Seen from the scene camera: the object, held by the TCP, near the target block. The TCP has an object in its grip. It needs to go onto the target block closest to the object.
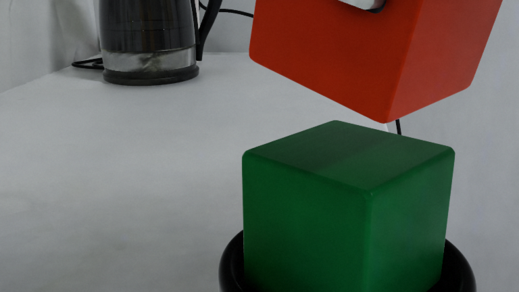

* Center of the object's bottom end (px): (360, 74)
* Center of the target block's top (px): (348, 148)
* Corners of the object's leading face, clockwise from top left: (246, 59), (344, 37), (470, 88), (383, 127)
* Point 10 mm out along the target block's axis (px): (349, 118)
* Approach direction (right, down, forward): [0.02, 0.94, 0.33]
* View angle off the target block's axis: 71 deg
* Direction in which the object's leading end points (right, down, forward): [-0.14, 0.86, 0.49]
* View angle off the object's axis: 70 deg
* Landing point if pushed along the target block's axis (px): (356, 150)
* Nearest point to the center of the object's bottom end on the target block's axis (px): (351, 72)
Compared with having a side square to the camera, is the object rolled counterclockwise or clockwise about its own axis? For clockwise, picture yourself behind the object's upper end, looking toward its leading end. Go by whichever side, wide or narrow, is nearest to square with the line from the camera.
Clockwise
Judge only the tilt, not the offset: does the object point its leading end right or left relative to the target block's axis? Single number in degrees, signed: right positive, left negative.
-11
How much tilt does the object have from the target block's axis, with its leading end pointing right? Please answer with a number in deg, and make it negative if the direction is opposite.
-11
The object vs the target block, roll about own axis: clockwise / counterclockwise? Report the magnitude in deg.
Counterclockwise, 1 deg
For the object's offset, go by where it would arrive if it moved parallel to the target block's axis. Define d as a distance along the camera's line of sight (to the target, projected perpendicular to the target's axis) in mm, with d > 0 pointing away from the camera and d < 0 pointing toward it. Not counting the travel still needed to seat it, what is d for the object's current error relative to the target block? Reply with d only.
-2
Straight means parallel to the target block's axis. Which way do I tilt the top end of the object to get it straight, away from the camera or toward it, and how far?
Away from the camera, 8 degrees
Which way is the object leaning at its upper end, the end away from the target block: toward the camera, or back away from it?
Toward the camera
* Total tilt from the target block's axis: 14 deg
